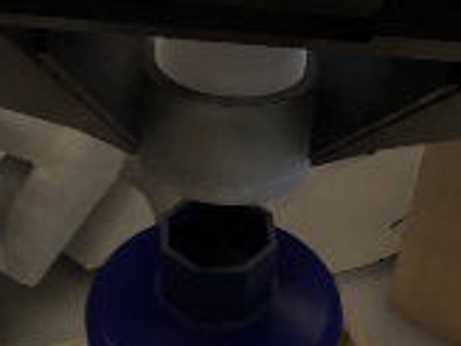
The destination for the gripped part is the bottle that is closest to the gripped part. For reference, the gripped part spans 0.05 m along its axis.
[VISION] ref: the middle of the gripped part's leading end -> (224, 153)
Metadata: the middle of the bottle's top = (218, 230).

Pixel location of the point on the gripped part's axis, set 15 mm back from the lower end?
(230, 70)
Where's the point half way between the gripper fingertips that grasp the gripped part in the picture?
(219, 121)
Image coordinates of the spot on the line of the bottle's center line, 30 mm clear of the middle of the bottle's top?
(223, 90)
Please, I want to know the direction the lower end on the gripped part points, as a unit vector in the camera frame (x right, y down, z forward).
[-0.10, 0.78, 0.62]
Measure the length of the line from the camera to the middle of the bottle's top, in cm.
14.7 cm
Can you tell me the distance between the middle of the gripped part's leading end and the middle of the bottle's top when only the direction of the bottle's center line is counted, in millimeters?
20.0 mm
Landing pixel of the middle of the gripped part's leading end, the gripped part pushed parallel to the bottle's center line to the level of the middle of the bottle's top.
(221, 241)
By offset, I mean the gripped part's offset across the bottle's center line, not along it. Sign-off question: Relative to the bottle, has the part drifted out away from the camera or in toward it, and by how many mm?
In toward the camera, 2.9 mm
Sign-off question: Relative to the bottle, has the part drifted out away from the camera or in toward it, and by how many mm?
In toward the camera, 2.9 mm
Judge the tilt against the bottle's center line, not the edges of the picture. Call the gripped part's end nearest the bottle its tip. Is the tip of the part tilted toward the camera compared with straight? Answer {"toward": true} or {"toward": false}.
{"toward": true}
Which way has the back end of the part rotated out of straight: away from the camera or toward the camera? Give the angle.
Away from the camera, 4.2°
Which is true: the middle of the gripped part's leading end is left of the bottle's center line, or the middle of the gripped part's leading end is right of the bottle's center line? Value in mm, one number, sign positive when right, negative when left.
0.6
